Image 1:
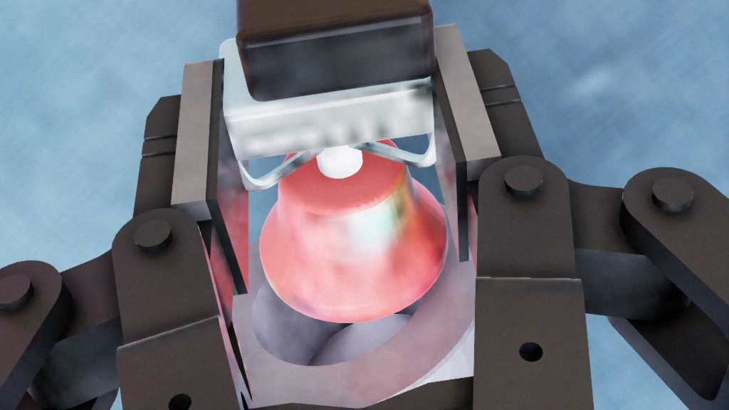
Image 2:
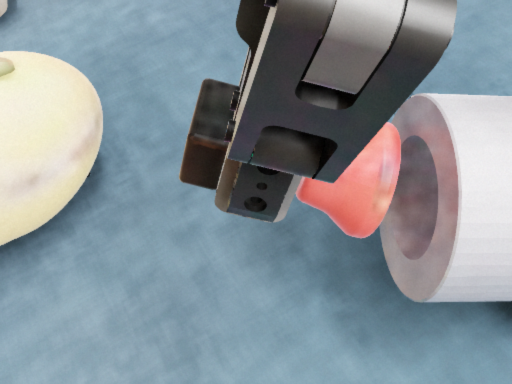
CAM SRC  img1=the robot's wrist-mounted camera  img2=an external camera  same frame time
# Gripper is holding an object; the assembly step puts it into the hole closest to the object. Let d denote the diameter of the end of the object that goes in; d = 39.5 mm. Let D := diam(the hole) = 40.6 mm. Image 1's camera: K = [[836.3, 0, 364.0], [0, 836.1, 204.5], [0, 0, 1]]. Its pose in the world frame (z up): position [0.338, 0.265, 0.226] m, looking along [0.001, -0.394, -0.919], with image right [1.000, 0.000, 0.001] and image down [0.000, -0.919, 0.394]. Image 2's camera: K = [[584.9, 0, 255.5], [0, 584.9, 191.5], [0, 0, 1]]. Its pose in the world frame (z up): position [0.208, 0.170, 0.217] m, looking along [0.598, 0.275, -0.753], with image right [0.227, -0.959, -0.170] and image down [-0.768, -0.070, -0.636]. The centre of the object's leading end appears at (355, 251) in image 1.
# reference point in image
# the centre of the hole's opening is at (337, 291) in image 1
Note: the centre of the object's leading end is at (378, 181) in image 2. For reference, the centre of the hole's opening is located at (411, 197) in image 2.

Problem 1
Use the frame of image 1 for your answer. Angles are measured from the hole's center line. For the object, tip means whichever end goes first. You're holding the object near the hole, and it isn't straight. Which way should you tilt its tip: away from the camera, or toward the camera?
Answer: toward

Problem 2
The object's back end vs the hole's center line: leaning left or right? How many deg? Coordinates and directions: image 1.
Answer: 8° right

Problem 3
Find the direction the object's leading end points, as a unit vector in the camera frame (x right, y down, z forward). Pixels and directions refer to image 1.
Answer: [0.10, 0.69, 0.72]

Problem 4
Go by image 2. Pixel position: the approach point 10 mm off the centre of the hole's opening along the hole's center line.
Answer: (381, 197)

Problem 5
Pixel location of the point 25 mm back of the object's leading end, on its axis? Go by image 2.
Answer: (307, 164)

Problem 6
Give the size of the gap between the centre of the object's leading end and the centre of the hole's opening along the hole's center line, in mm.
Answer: 9.4

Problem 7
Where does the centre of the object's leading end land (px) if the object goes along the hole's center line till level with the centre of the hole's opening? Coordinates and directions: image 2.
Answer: (405, 182)

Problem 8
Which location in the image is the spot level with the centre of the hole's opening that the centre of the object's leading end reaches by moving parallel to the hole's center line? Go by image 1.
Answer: (368, 281)

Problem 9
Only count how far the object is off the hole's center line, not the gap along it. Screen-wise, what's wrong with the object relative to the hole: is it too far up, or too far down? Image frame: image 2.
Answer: It's too far up on the screen.

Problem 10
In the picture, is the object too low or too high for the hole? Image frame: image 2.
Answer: It's too high in the picture.

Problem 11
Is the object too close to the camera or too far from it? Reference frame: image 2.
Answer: Too far

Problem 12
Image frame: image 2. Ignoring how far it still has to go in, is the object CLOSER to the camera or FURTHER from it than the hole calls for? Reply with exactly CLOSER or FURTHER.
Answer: FURTHER
